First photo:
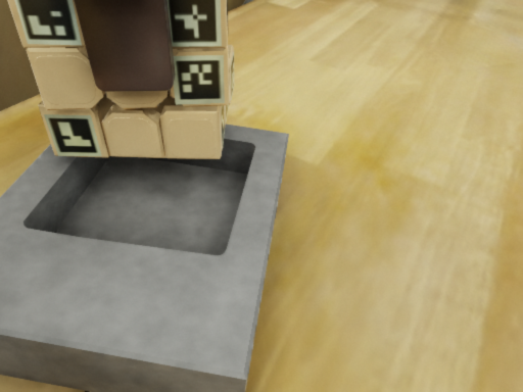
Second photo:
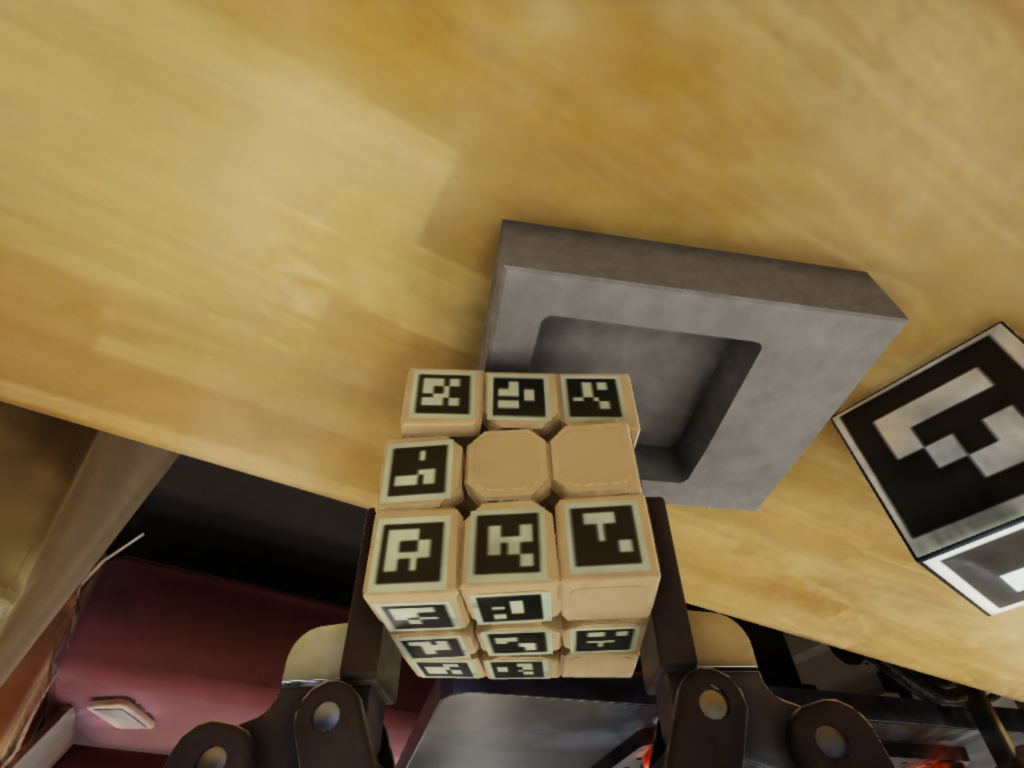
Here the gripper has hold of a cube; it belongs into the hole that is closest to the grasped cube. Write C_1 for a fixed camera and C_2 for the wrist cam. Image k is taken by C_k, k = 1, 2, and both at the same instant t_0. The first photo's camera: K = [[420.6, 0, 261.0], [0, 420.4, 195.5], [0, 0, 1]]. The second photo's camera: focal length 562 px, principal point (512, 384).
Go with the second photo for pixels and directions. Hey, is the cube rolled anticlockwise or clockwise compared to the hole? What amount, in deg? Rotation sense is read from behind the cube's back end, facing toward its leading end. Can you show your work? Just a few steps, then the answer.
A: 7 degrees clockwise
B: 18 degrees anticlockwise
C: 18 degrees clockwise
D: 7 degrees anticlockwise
Across its leading end, its midline runs from (416, 435) to (615, 439)
Matched to the hole, that would run from (416, 427) to (612, 445)
So it's rolled about 7° anticlockwise
Answer: D
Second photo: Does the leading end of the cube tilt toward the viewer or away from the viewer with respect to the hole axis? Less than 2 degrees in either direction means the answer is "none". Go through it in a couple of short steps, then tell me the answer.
If it were straight, the cube would be seen about 48° from end-on
It's seen about 52° from end-on
Its back end leans 52 - 48 = 4° away from the viewer, so its leading end points toward the viewer
Answer: toward
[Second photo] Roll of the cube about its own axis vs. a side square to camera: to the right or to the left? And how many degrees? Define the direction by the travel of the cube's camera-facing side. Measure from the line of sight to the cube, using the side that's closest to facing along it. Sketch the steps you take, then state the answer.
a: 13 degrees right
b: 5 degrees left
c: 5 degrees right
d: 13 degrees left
Across its leading end, its midline runs from (416, 435) to (615, 439)
Square to the camera, that would run from (417, 439) to (616, 434)
So it's rolled about 5° to the right
Answer: c
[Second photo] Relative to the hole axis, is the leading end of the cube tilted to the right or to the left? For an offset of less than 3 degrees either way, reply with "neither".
neither
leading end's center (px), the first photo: (155, 118)
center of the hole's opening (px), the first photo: (155, 178)
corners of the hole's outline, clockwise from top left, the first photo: (107, 120), (256, 143), (224, 261), (18, 226)
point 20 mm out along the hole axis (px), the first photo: (150, 128)
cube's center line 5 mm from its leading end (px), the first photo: (153, 106)
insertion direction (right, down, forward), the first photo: [-0.09, 0.75, 0.65]
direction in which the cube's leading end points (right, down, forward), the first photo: [-0.02, 0.76, 0.65]
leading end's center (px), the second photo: (516, 437)
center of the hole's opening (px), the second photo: (624, 411)
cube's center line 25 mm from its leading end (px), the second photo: (519, 514)
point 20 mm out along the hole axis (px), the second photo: (637, 466)
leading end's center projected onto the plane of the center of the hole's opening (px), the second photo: (516, 425)
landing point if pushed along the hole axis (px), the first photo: (156, 128)
